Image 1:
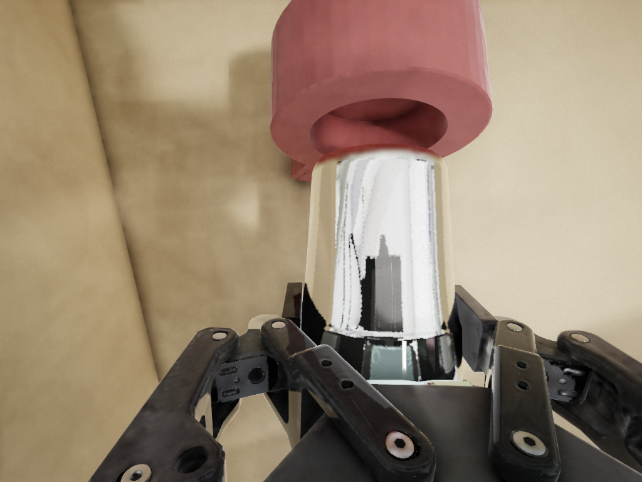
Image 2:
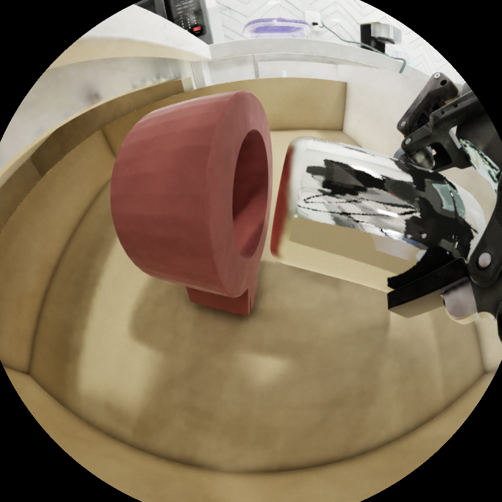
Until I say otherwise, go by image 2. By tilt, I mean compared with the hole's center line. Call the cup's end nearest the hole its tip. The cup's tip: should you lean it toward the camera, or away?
away
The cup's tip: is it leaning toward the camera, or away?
toward
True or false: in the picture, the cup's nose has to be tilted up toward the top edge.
False
